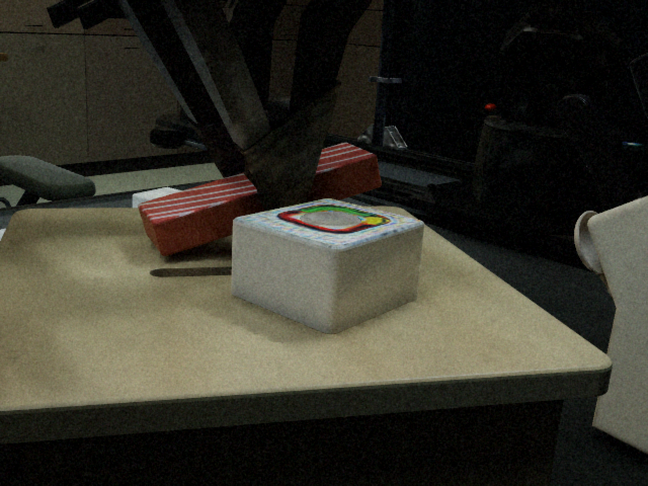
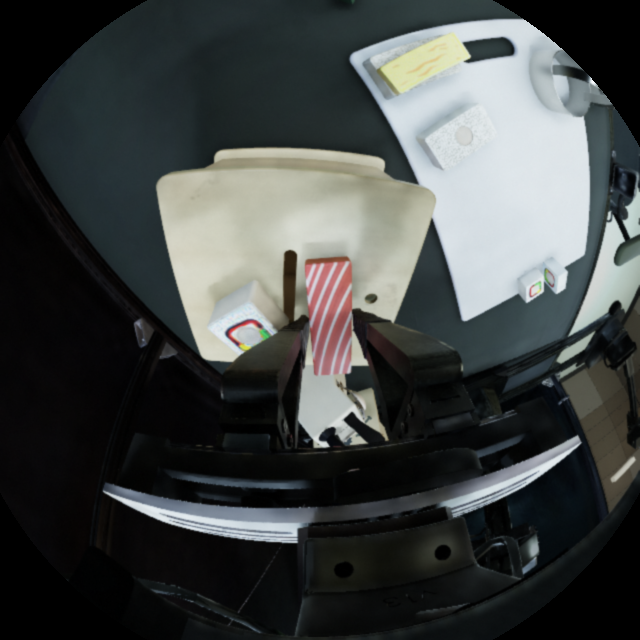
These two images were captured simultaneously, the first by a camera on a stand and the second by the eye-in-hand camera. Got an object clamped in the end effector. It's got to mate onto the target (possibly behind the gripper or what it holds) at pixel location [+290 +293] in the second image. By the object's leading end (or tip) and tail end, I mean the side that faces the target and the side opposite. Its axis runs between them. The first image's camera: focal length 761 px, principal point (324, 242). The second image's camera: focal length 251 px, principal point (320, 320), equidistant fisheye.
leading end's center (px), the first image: (265, 211)
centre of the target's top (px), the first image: (253, 269)
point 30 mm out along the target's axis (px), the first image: (256, 170)
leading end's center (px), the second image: (329, 316)
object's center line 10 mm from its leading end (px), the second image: (330, 325)
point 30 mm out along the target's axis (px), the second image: (288, 328)
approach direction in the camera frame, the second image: [-0.05, -0.69, 0.72]
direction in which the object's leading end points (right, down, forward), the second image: [-0.03, -0.48, 0.87]
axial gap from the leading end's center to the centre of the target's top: 11 mm
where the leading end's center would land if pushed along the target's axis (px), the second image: (328, 304)
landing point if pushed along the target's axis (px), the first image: (263, 244)

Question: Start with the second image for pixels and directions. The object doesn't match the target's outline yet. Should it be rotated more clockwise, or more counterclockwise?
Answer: It should be rotated more clockwise.

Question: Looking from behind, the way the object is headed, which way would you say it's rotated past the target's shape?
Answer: Counterclockwise.

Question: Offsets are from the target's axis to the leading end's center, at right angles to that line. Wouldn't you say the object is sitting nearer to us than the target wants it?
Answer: No

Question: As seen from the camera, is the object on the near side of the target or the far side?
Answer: far

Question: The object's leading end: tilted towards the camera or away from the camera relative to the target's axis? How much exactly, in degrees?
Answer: 15 degrees away

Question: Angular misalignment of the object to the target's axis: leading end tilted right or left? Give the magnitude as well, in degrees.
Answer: 1 degree right

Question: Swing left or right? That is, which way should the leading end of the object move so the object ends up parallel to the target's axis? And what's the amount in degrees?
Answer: 1 degree left

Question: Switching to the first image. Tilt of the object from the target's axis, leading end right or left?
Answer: right

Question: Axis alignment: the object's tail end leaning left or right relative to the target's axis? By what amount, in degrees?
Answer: 14 degrees left

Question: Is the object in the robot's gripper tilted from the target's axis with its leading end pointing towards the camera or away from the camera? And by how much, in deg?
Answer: 5 degrees away

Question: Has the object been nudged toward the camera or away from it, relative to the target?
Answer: Away from it

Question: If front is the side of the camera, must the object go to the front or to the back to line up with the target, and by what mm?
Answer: To the front, 26 mm.
